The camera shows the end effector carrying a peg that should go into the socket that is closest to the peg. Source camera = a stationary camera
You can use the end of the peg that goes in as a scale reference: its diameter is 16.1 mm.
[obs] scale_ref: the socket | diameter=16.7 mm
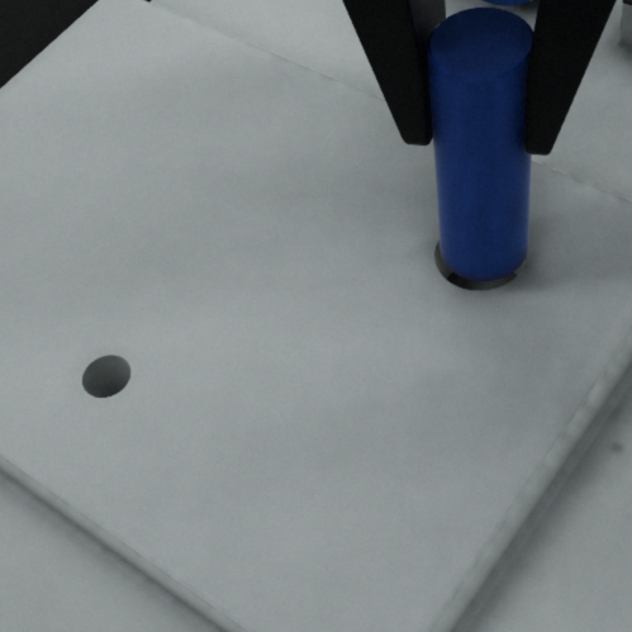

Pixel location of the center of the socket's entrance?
[480, 253]
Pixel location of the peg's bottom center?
[483, 248]
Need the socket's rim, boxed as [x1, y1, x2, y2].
[435, 218, 526, 289]
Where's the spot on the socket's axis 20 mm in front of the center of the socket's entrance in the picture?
[476, 182]
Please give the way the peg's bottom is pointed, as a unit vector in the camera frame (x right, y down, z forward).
[0.14, 0.56, 0.81]
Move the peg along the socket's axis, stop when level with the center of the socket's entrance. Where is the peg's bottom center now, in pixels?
[484, 256]
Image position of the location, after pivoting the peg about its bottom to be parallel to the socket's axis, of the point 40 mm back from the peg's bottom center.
[476, 89]
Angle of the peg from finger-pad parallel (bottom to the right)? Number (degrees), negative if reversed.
-0.8
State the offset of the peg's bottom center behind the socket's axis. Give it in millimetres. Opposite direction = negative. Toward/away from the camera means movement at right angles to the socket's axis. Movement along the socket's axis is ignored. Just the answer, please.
-0.7
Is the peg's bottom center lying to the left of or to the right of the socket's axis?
Right
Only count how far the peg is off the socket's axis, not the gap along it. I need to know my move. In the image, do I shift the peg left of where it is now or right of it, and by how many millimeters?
Left of it, 0.7 mm
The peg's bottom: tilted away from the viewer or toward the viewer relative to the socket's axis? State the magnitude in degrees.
Away, 0.1 deg
